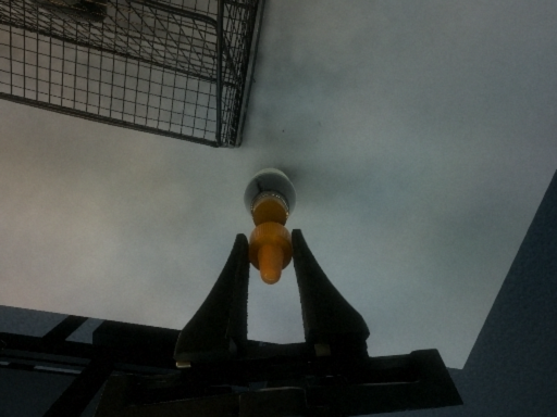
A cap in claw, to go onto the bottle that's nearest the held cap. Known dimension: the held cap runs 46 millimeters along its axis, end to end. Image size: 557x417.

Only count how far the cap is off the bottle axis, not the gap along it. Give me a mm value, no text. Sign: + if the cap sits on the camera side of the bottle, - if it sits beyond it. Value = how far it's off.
-17

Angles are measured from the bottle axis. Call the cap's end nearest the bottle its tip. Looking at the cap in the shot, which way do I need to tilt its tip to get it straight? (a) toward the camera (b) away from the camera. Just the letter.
b

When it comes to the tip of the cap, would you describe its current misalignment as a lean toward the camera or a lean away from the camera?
Toward
